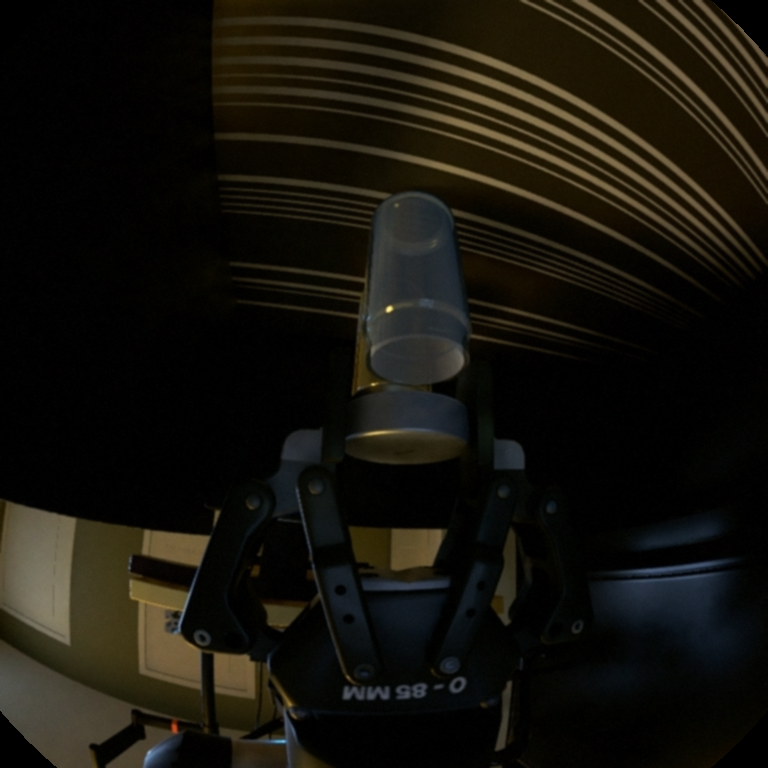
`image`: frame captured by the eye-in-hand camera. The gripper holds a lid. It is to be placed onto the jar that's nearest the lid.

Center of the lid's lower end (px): (404,415)
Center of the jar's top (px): (416,338)
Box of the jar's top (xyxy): [362, 304, 470, 364]
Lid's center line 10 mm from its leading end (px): (404,442)
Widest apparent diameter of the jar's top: 108 px
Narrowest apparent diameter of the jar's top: 61 px
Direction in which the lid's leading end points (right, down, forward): [0.03, -0.91, 0.42]
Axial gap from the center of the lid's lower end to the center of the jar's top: 30.9 mm
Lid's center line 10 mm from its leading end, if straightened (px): (404,442)
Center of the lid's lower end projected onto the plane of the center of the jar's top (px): (405,342)
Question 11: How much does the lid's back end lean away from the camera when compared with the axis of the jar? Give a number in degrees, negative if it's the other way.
1
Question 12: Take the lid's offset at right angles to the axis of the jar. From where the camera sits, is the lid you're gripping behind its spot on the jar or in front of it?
Behind
